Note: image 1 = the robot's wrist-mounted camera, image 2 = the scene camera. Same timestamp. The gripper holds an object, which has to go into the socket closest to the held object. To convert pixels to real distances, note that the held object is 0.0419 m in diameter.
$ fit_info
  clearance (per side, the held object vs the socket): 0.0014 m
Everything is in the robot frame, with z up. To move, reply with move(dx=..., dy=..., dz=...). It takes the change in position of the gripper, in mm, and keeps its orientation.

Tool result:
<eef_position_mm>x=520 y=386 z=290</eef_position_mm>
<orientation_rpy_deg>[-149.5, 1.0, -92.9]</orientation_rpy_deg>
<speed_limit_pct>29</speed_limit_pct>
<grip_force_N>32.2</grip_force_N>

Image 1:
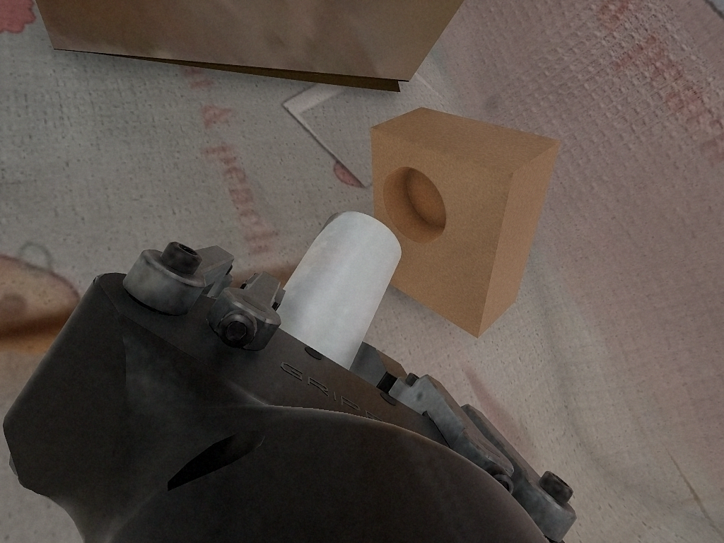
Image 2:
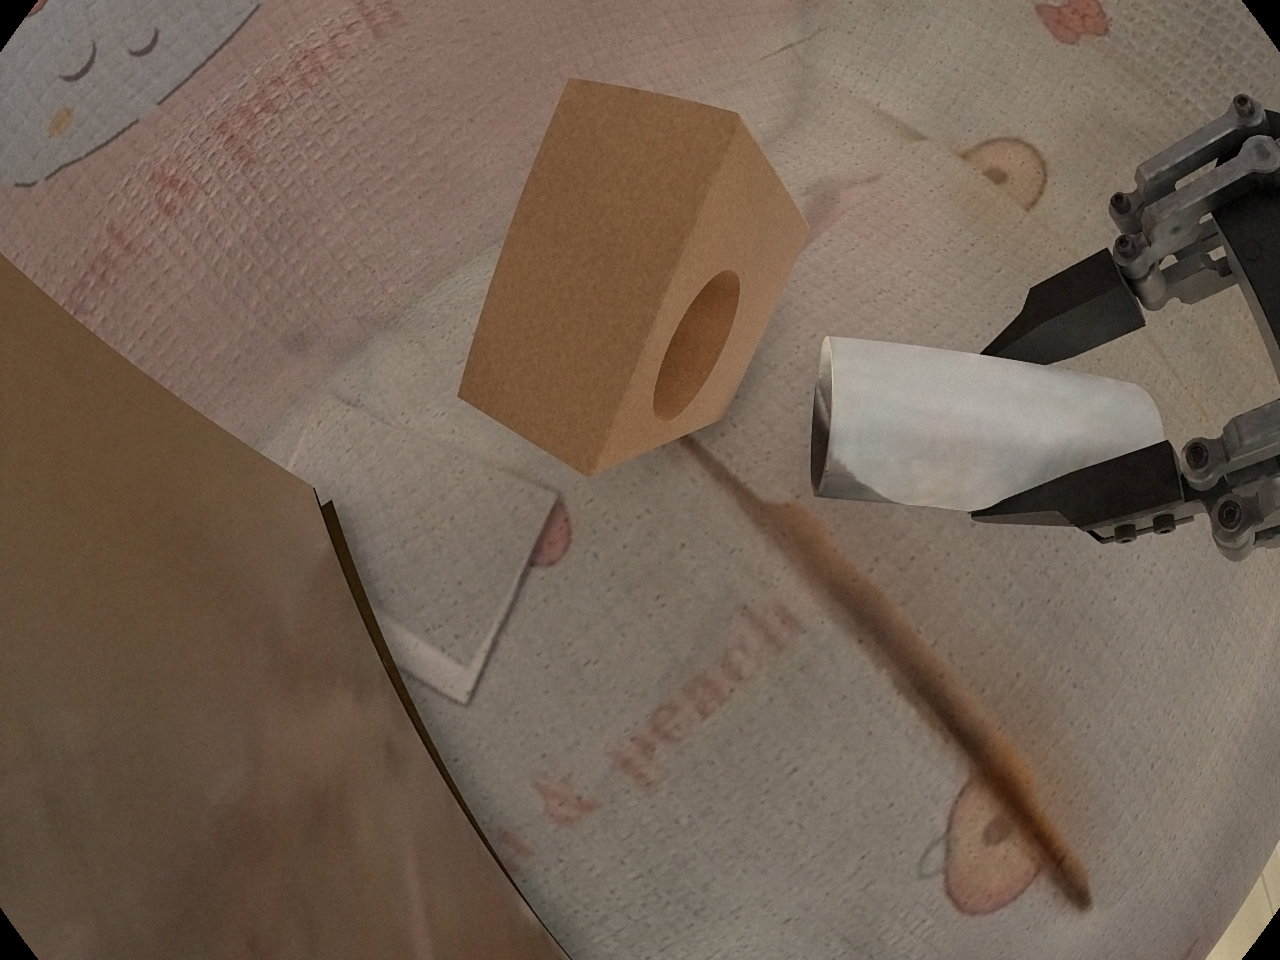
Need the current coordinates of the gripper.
x=520 y=386 z=290
